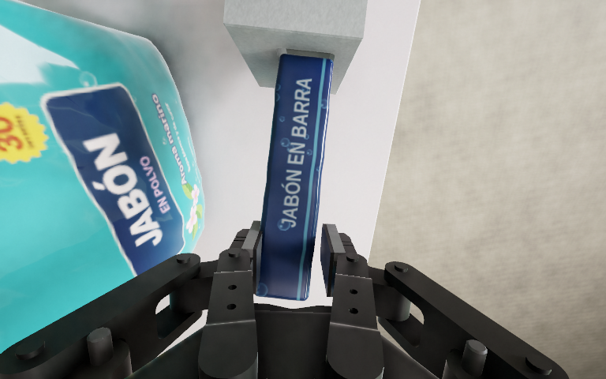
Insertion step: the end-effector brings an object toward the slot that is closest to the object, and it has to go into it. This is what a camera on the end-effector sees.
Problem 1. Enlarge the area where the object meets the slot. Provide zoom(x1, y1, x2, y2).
zoom(150, 30, 480, 360)
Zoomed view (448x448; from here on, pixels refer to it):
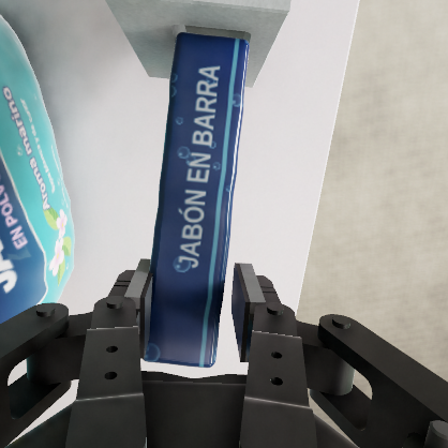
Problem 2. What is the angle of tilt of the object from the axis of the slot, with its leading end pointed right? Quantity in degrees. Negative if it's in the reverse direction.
1
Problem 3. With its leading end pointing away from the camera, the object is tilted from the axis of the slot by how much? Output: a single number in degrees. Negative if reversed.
6
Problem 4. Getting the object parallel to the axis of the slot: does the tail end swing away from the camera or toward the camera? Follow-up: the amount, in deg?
away, 6°
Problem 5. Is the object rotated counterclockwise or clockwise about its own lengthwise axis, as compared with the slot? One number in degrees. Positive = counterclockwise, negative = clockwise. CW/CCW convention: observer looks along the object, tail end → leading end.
-1
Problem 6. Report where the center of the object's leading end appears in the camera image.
(210, 66)
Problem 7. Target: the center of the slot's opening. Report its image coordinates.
(211, 56)
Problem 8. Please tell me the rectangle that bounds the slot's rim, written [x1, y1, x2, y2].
[170, 23, 253, 79]
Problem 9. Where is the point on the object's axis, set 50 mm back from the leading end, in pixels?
(198, 177)
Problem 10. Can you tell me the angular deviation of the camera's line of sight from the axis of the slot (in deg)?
73°
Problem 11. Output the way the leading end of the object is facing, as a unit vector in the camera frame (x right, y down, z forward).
[0.11, -0.99, 0.01]
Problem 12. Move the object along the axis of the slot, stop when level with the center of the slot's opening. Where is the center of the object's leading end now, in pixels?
(211, 54)
